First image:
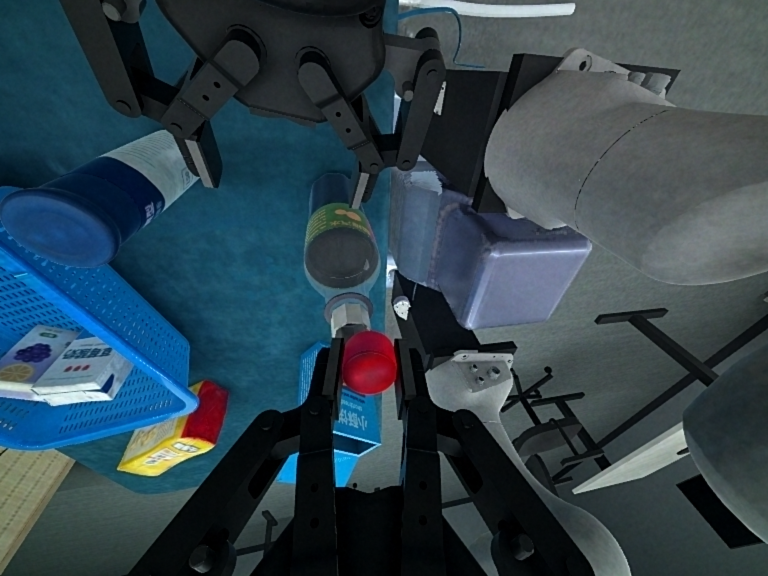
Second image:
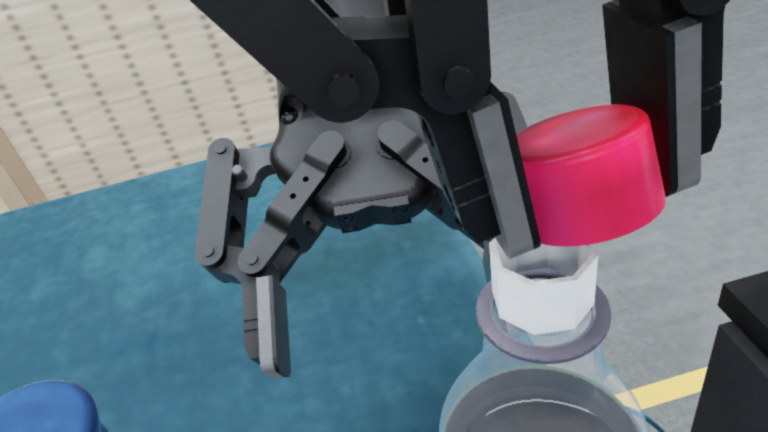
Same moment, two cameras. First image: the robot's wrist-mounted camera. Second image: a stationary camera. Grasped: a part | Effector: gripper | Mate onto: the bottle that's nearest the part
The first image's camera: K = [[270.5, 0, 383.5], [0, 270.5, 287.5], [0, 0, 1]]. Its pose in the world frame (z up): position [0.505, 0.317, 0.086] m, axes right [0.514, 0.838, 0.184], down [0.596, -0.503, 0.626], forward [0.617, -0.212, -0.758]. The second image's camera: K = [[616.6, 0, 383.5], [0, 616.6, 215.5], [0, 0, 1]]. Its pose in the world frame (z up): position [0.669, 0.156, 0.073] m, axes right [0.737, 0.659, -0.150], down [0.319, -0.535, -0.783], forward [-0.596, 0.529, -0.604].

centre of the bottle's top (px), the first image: (351, 335)
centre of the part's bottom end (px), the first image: (369, 352)
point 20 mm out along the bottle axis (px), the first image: (355, 362)
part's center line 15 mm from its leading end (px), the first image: (369, 369)
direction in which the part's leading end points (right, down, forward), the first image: [-0.07, -0.36, 0.93]
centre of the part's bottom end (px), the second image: (590, 211)
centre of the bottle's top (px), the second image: (542, 248)
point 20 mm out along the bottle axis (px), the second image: (542, 177)
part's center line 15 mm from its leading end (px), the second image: (574, 147)
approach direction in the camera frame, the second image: [0.15, 0.78, 0.60]
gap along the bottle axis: 11.2 mm
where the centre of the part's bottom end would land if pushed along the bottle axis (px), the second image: (588, 250)
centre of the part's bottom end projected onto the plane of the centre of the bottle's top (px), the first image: (366, 338)

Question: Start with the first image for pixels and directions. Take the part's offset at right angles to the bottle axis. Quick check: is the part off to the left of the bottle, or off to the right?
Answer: It's off to the right.

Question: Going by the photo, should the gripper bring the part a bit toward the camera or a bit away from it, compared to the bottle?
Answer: A bit toward the camera, 5.3 mm.

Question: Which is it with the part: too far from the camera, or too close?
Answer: Too far from the camera, 5.3 mm.

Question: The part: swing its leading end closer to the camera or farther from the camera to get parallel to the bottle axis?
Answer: closer

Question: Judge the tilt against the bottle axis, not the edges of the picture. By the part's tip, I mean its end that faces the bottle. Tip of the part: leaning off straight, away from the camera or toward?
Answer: Away

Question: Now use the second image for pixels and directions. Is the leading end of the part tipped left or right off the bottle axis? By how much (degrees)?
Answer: right, 15°

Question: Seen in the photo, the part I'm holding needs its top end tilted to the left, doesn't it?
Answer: No
